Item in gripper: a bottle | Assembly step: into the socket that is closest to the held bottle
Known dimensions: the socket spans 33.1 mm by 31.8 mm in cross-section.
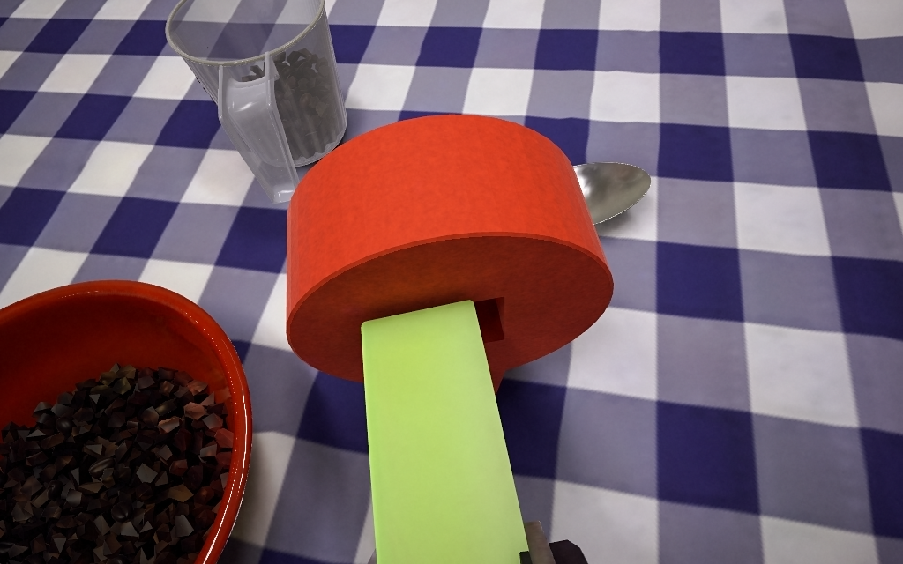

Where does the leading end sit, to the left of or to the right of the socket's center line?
Left

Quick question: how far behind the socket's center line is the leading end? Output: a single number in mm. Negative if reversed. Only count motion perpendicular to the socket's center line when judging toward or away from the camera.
-6.9

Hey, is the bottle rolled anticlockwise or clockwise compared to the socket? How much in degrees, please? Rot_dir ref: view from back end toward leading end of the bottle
0°

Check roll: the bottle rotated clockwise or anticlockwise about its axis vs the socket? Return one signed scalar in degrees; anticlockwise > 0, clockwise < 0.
0

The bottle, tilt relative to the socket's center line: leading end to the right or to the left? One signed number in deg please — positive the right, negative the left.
-1

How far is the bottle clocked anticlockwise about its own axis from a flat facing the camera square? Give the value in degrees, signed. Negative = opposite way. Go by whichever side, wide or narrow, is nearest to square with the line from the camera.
5

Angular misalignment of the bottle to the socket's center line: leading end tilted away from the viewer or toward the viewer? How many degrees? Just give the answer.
Away, 5°

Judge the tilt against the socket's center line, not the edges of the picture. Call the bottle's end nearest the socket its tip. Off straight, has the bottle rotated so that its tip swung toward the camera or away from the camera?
Away from the camera

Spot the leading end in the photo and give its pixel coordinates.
(425, 332)

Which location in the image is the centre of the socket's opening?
(453, 328)

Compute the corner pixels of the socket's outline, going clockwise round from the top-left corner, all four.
(393, 316), (504, 296), (505, 339), (411, 356)

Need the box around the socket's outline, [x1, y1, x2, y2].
[393, 296, 505, 356]

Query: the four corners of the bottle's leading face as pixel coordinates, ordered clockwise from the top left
(362, 317), (470, 296), (478, 345), (386, 364)

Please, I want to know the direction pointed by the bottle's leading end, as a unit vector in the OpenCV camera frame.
[-0.16, -0.80, 0.58]

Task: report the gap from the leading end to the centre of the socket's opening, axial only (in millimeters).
3.1 mm

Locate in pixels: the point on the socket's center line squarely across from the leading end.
(455, 337)

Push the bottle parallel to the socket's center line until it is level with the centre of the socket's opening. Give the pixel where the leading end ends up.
(424, 323)

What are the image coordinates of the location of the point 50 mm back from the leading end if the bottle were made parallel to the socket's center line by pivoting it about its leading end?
(449, 509)
